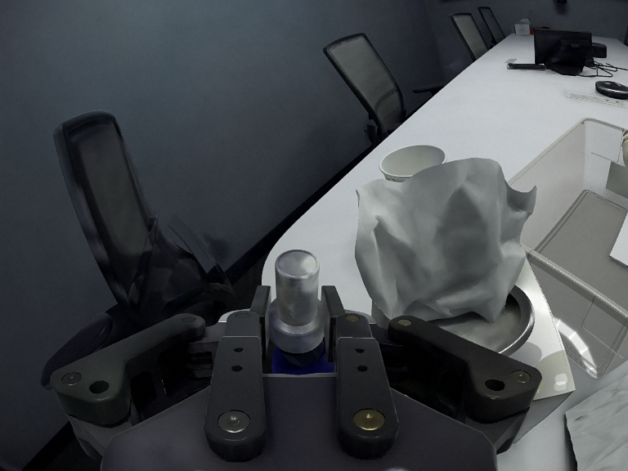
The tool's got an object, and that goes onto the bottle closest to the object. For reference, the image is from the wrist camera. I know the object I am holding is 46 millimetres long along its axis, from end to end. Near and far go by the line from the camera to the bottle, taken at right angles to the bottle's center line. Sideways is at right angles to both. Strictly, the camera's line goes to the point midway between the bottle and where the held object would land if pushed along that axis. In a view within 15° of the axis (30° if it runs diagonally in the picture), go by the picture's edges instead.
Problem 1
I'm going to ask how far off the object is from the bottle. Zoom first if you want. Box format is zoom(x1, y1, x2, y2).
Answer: zoom(180, 230, 350, 400)
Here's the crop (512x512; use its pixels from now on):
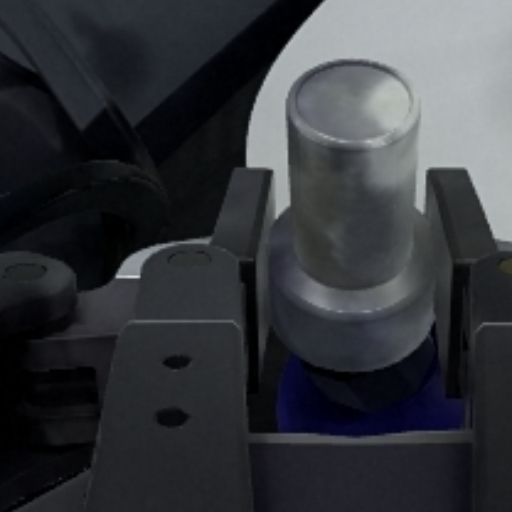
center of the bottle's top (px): [351, 325]
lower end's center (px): [351, 301]
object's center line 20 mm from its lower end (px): [352, 226]
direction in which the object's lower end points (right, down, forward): [-0.05, 0.81, 0.59]
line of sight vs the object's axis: 35.5°
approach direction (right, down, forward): [0.34, 0.75, 0.57]
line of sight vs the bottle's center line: 39.8°
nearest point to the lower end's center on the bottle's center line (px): [338, 307]
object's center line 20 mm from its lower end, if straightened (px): [302, 232]
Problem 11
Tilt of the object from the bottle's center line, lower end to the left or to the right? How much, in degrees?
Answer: 19.5° left
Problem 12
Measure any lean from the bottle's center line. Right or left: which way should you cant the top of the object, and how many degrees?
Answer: Left, 19.5 degrees
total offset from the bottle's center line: 2.5 mm
